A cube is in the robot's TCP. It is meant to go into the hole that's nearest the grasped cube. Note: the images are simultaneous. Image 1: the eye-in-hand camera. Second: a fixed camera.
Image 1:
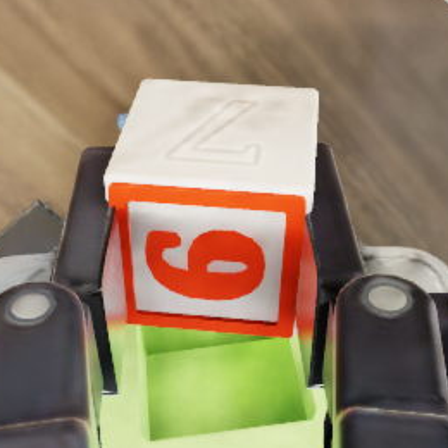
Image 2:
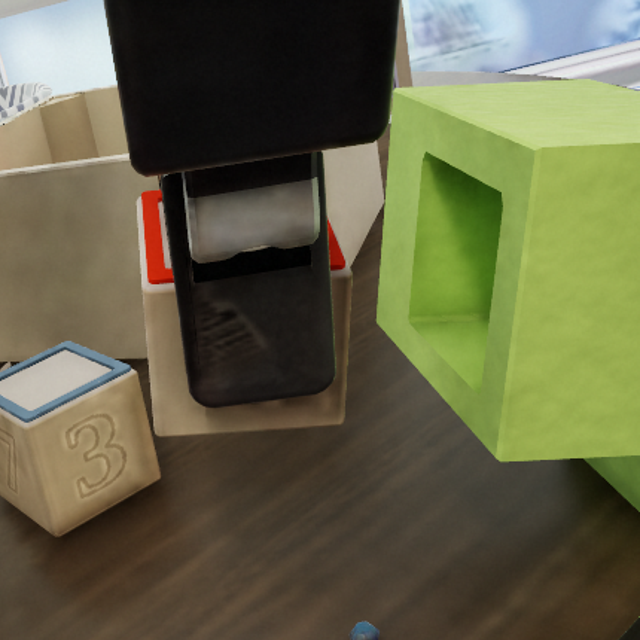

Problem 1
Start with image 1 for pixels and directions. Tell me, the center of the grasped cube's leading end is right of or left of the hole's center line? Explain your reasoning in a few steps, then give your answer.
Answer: Leading end at [217, 273], hole at [220, 359]
Gap along the axis ≈ 18.7 mm
Pushed straight in, it lands at [223, 339]
Its miss has a component of 4.9 px right
Scale that way ≈ 5.21 px/mm
Offset = 4.9 / 5.21 = 0.9 mm
Final answer: right
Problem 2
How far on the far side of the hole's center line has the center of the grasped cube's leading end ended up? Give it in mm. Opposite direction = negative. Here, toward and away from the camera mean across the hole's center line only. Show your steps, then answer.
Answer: Image 1: leading end at [217, 273], hole at [220, 359]
Image 2: leading end at [330, 297], hole at [450, 266]
Let g be the gap along the axis, d the offset away from image 1's camera, and s the offset to the right in image 1
s ≈ 0.9 mm
In image 1 it looks 15.2 mm out along the axis: 0.61 g + 0.8 d = 15.2
In image 2 it looks 18.3 mm out along the axis: 0.93 g + 0.13 d + 0.35 s = 18.3
Solving: g = 18.7 mm, d = 4.8 mm
Final answer: +4.8
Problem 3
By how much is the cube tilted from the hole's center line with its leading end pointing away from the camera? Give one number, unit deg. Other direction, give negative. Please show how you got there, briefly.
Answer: If it were straight, the cube would be seen about 43° from end-on
It's seen about 47° from end-on
Its rear end leans 47 - 43 = 4° farther from the camera, so its leading end points closer to the camera
Final answer: -4
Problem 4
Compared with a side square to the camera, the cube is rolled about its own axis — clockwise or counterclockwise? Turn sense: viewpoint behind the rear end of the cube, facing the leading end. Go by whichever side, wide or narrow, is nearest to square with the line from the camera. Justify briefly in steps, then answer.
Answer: Across its leading end, its midline runs from [133, 266] to [302, 280]
Square to the camera, that would run from [132, 273] to [301, 273]
So it's rolled about 7° clockwise
Final answer: clockwise
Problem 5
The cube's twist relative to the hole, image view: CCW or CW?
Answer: CW
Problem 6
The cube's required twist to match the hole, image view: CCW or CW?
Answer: CCW
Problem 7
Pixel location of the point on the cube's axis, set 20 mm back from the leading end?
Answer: [217, 182]
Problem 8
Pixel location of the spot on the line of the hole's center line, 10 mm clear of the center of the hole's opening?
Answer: [217, 325]
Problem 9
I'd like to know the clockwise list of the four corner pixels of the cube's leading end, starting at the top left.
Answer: [149, 214], [305, 226], [298, 343], [115, 327]
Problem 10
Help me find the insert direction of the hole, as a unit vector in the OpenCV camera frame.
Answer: [0.06, 0.73, 0.68]
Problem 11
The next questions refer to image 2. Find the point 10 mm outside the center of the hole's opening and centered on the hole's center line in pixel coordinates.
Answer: [387, 269]
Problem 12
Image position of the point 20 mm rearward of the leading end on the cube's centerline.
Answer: [206, 307]
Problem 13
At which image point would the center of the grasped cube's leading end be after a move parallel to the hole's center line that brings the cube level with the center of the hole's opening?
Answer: [444, 292]
